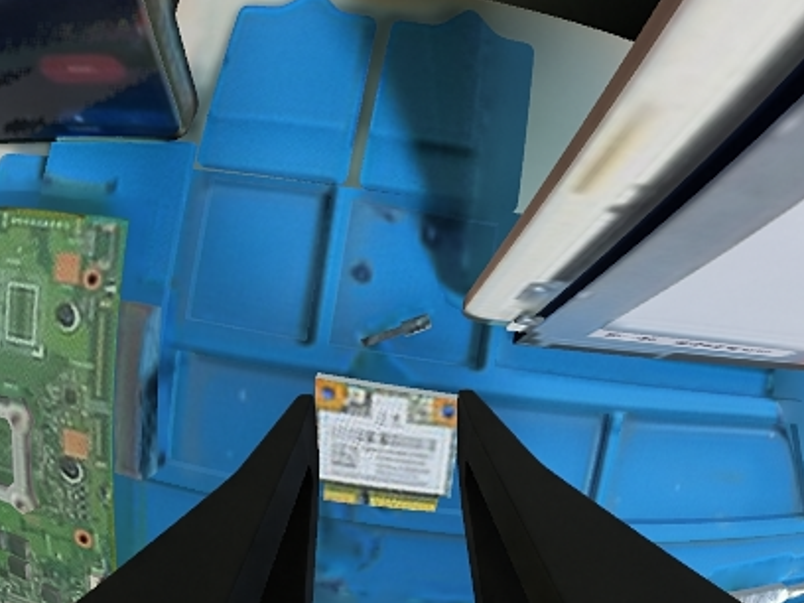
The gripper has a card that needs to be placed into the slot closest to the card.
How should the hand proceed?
Swing the card's tail end 10.1° toward the top of the picture, pivoting on its leading end. Shift the card 4 mm toward the bottom of the picture. Then slide it straight in.
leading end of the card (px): (384, 443)
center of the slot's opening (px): (385, 448)
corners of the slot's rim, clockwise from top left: (176, 349), (609, 413), (585, 524), (165, 463)
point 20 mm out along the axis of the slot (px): (385, 474)
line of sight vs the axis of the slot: 15.5°
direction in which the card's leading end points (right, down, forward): [-0.02, -0.13, 0.99]
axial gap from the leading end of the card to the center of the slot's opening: 9 mm
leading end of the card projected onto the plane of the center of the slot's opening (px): (384, 433)
